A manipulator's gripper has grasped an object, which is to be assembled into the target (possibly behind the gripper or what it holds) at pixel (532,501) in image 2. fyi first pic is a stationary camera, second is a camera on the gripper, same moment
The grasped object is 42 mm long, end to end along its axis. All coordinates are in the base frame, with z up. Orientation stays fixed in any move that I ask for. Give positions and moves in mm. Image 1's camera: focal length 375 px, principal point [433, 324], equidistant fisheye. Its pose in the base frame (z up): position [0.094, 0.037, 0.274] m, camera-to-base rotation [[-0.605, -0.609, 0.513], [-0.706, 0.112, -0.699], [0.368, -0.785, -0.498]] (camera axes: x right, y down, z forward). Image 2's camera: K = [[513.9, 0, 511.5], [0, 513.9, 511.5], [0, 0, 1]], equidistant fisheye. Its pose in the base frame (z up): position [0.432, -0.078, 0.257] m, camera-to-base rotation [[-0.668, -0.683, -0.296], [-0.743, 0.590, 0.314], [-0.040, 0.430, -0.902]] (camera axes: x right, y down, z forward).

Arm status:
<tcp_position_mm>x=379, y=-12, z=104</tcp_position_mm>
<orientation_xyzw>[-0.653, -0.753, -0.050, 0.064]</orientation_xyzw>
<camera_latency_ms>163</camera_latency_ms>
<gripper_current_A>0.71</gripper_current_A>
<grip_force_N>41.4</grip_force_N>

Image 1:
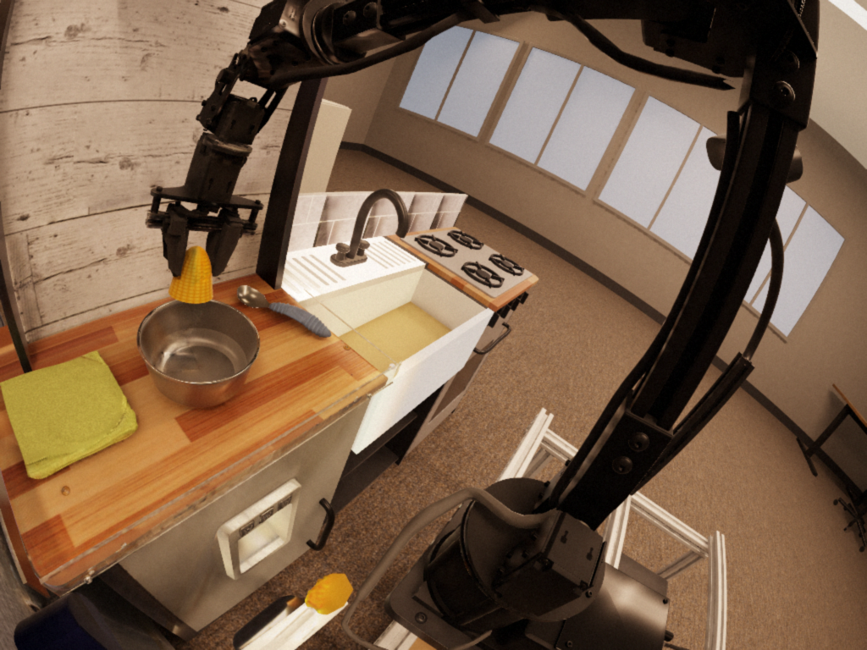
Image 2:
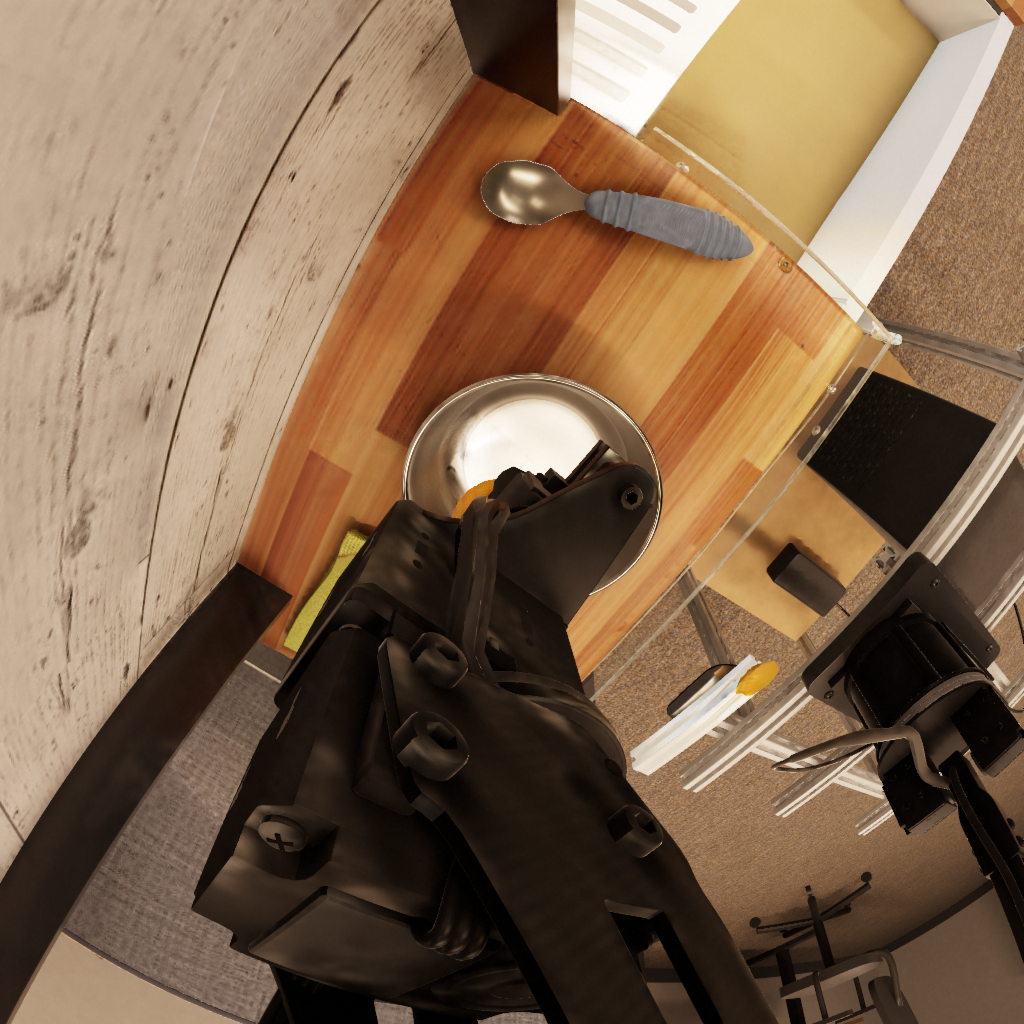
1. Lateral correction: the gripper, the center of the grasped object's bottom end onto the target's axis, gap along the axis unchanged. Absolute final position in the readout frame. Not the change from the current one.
x=368, y=-17, z=104
